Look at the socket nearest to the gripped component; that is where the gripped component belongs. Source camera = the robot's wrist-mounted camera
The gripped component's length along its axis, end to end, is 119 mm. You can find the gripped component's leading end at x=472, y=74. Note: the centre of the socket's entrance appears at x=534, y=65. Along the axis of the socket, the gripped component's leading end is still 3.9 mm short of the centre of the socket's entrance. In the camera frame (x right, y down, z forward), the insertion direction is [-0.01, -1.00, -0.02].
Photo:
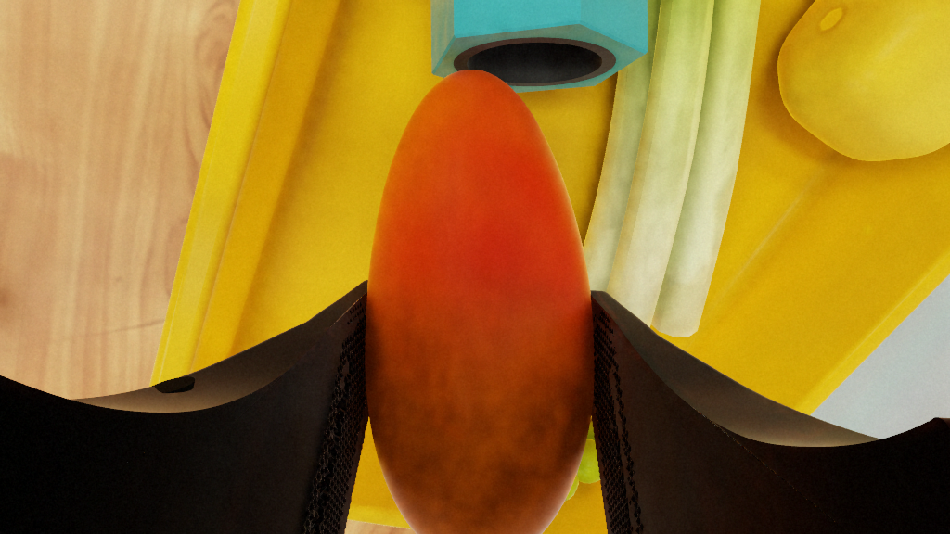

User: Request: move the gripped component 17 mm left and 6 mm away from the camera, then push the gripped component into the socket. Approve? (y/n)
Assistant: No. That move goes the wrong way. Swing the gripped component's rear end 11° away from the camera, pivoting on its leading end. Shift the gripped component 17 mm right and 6 mm away from the camera. Then guide it straight in.

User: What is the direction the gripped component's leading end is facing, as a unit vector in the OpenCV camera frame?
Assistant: [-0.02, -0.98, 0.18]

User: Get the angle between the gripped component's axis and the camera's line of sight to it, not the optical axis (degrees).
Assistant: 62°

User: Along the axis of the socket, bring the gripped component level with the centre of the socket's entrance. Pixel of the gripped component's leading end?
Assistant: x=471, y=59

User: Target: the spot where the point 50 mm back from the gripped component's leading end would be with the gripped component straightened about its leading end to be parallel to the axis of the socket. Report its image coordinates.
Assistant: x=474, y=264
